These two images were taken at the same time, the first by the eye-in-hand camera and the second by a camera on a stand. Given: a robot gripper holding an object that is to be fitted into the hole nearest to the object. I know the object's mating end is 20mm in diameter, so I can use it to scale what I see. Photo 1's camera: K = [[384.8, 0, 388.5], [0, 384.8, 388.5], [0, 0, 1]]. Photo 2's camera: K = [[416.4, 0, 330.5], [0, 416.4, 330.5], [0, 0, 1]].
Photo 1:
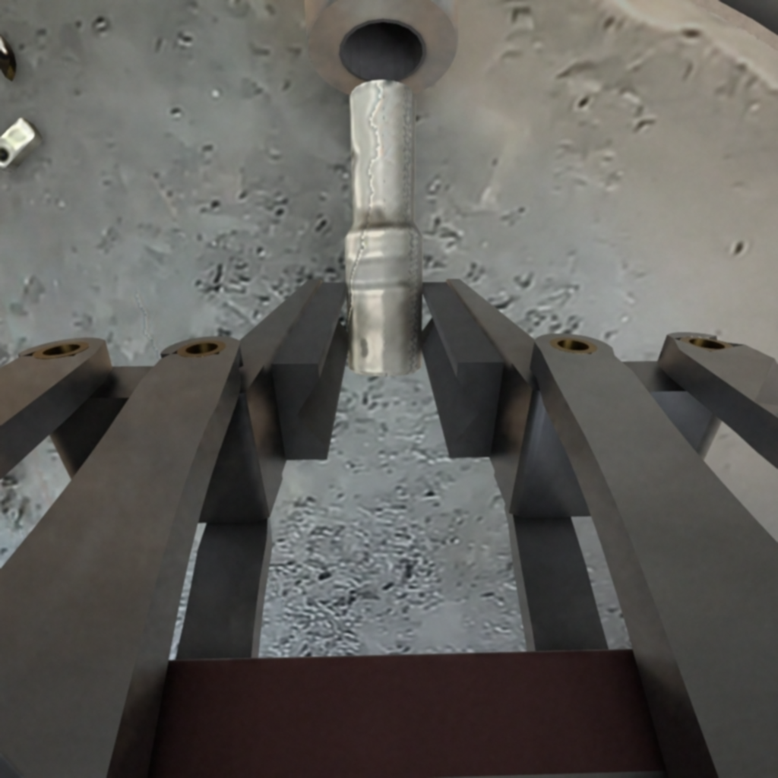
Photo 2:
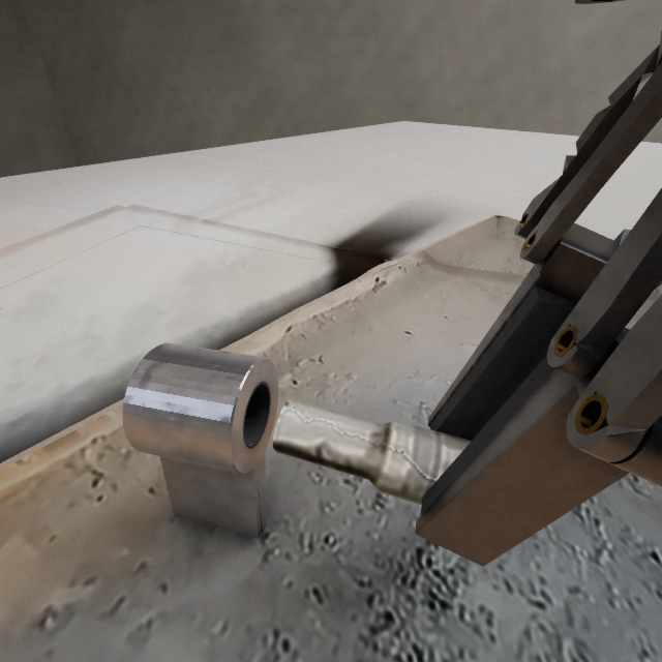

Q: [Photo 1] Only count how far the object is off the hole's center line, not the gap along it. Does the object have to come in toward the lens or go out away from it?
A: in
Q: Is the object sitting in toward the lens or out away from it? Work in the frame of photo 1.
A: out
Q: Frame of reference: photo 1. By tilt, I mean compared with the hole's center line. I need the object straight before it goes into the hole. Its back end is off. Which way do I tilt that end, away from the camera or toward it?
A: Toward the camera.
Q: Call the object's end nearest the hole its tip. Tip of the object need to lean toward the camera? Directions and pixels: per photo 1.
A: No
